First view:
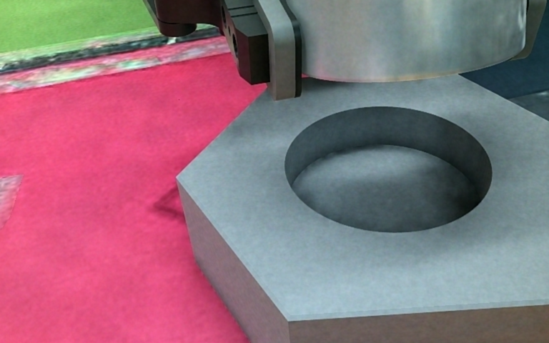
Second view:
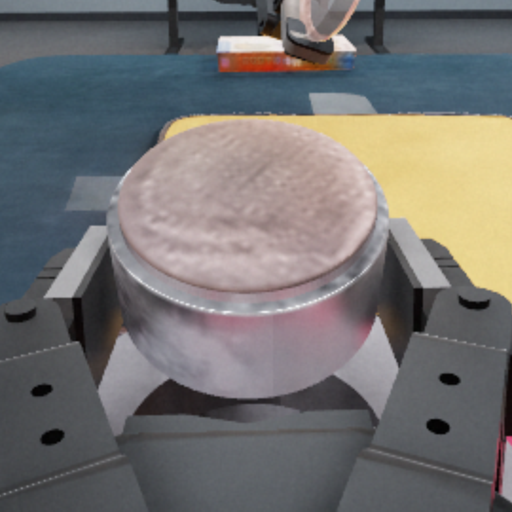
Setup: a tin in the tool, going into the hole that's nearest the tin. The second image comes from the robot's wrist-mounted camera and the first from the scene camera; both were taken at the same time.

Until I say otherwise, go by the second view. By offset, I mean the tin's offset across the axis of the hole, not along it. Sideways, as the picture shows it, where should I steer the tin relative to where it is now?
Further right
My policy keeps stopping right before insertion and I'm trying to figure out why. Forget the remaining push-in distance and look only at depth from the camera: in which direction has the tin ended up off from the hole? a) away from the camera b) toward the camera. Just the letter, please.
a
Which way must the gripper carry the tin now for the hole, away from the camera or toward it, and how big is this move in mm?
Toward the camera, 5 mm.
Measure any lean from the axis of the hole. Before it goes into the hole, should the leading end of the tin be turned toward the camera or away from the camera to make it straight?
toward
